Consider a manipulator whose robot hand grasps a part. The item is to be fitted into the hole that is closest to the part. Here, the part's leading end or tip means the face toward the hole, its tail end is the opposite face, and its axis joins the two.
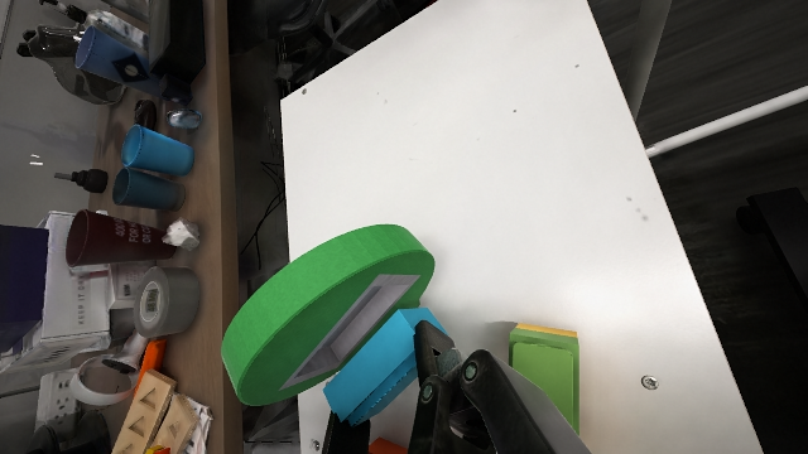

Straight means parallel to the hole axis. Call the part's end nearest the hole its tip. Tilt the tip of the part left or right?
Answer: Left
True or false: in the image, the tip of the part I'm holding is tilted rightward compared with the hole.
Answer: True
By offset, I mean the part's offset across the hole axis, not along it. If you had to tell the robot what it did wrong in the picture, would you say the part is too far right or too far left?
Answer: I'd say it's too far right.
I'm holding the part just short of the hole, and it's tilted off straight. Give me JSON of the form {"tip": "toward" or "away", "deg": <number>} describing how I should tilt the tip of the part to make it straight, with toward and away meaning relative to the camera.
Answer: {"tip": "toward", "deg": 3.1}
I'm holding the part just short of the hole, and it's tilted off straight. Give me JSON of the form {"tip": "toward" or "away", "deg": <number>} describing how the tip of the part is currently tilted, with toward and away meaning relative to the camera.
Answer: {"tip": "away", "deg": 3.1}
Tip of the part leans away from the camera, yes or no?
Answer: Yes
